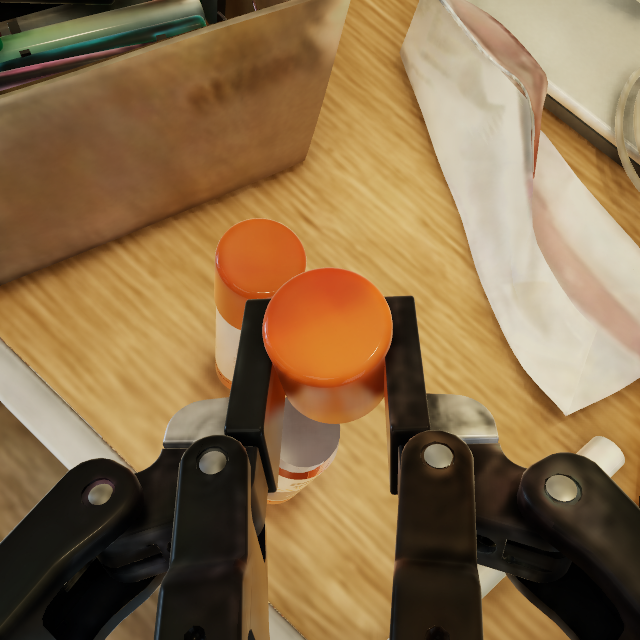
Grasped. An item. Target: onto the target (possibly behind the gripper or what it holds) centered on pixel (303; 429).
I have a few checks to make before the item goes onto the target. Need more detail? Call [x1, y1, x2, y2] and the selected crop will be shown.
[250, 310, 470, 530]
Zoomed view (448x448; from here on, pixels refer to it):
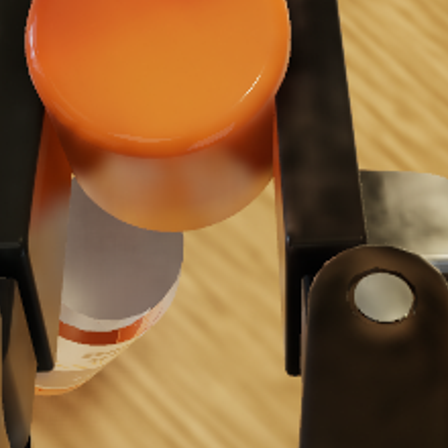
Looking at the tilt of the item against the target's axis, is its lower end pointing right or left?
Right
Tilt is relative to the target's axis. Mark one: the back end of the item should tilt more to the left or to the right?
right
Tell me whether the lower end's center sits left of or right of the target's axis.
Right
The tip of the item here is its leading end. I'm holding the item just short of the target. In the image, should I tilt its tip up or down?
Up
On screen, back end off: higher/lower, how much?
Higher, 3°
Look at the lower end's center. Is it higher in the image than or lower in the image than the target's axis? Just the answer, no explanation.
Higher
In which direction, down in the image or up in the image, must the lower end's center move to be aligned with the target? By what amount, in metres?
Down, 0.0069 m
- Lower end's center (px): (174, 121)
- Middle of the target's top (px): (109, 243)
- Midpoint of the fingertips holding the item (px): (168, 34)
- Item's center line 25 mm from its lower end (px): (159, 36)
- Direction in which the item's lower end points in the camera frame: [0.08, 0.41, 0.91]
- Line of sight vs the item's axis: 20°
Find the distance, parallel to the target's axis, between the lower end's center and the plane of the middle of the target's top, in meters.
Unclear when looking along the axis: about 0.0220 to 0.0410 m. A look from the side would settle it.
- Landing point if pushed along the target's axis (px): (127, 195)
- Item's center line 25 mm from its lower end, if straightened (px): (221, 49)
